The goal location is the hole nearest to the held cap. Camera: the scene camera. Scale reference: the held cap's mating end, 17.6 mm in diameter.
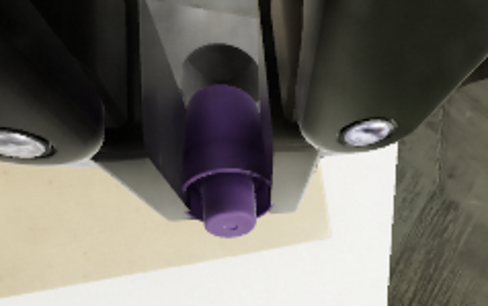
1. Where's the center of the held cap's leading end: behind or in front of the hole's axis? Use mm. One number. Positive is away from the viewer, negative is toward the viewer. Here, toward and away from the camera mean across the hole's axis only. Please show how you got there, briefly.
Leading end at (223, 115), hole at (222, 84)
Gap along the axis ≈ 10.9 mm
Pushed straight in, it lands at (221, 85)
Its miss has a component of 0.9 px away from the viewer
Scale that way ≈ 3.79 px/mm
Offset = 0.9 / 3.79 = 0.2 mm
Answer: +0.2

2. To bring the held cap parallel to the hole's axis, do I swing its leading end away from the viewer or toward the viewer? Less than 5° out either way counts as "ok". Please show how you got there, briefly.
Leading end at (223, 115)
20 mm back along its center line: (228, 187)
If it were straight, that would be at (229, 183)
The difference has a component of 3.2 px away from the viewer
At about 3.4 px/mm, that's 3.2 / 3.4 = 0.9 mm
Its rear end leans asin(0.9 / 20) = 3° that way, so its leading end points toward the viewer
Answer: ok
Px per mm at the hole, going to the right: 4.2
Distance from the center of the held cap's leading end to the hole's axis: 0.5 mm
